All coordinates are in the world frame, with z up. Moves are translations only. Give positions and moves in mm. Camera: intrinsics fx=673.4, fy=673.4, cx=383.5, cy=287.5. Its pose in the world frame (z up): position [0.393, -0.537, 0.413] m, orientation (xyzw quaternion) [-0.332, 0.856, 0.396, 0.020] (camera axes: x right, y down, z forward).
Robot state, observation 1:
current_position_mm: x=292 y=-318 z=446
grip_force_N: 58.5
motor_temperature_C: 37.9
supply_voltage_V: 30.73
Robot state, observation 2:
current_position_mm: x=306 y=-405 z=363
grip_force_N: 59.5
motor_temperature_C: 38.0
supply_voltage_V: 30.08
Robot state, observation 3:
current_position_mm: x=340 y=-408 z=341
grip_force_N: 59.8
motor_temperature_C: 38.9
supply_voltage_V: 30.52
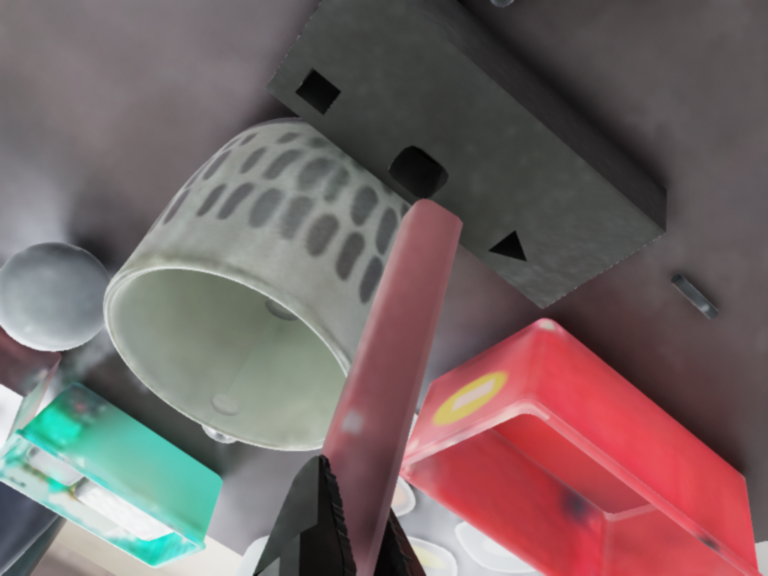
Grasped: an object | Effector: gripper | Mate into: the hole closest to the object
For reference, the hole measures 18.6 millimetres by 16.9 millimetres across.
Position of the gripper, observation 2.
x=306 y=-405 z=363

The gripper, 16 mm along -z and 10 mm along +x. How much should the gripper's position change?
x=10 y=0 z=-16
